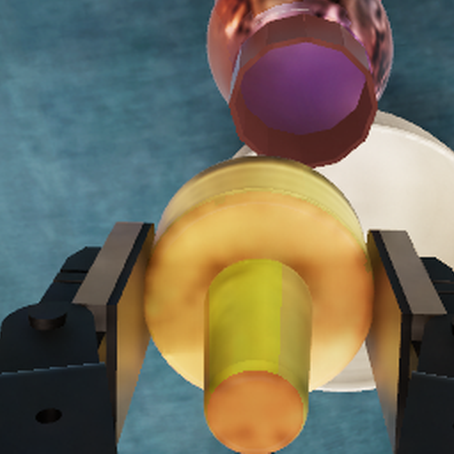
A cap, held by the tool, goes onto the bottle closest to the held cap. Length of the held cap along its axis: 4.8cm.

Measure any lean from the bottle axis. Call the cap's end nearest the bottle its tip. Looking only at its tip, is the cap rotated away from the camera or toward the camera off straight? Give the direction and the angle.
Away from the camera, 9.0°
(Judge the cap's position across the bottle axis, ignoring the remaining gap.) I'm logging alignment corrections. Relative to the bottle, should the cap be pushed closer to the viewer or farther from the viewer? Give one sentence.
It should be pushed closer to the viewer.
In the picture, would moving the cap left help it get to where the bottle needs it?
No
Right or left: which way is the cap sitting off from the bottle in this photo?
left
